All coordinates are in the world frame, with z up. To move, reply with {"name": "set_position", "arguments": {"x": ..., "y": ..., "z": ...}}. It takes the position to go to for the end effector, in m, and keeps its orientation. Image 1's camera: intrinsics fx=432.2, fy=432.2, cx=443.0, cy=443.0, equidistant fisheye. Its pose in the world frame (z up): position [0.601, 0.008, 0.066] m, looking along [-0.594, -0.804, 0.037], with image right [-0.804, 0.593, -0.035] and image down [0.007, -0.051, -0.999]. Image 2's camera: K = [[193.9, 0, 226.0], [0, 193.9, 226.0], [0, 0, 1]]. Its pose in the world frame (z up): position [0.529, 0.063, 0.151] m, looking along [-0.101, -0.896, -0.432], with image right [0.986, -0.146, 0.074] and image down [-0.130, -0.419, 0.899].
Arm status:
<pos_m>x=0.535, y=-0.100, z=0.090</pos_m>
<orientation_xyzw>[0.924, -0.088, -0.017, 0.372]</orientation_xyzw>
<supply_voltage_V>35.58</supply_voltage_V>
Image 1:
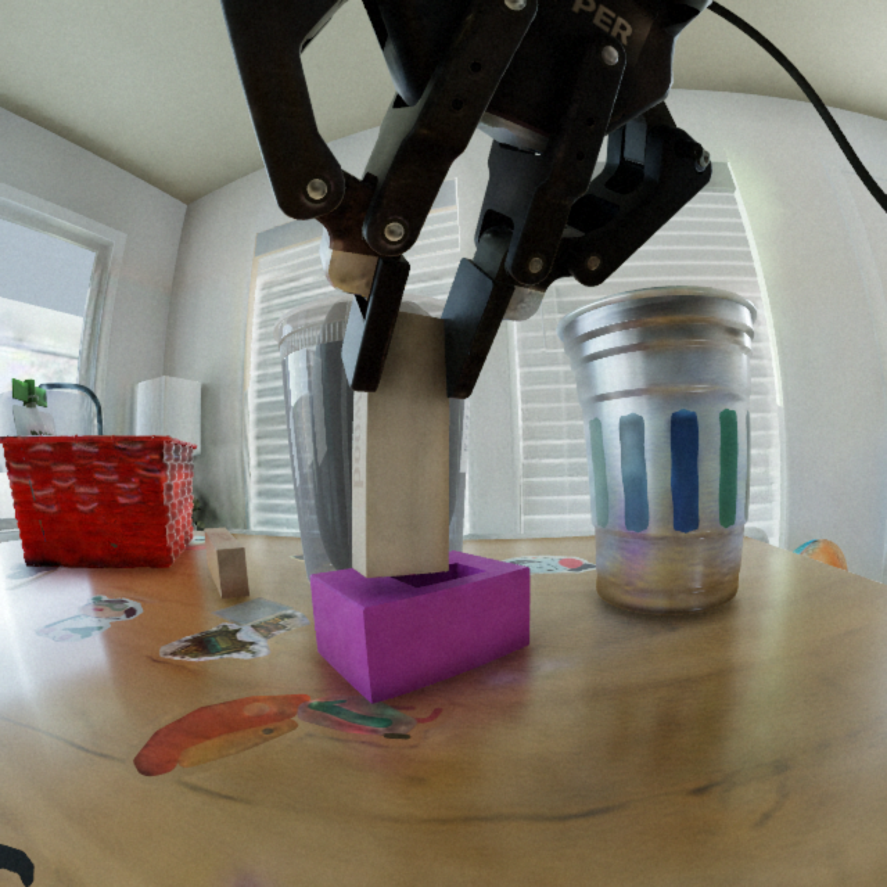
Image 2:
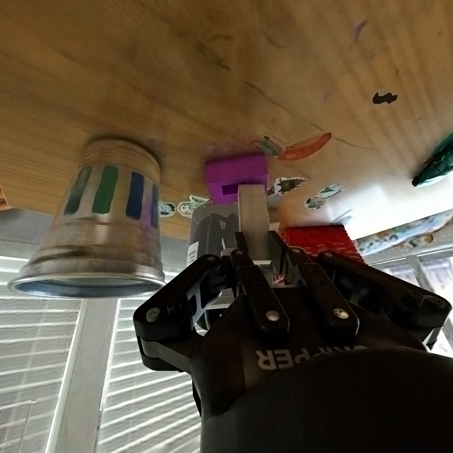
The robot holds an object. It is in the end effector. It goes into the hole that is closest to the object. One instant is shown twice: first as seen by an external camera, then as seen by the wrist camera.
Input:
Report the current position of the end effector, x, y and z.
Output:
x=0.535, y=-0.100, z=0.090
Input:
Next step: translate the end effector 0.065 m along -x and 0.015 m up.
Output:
{"name": "set_position", "arguments": {"x": 0.470, "y": -0.100, "z": 0.105}}
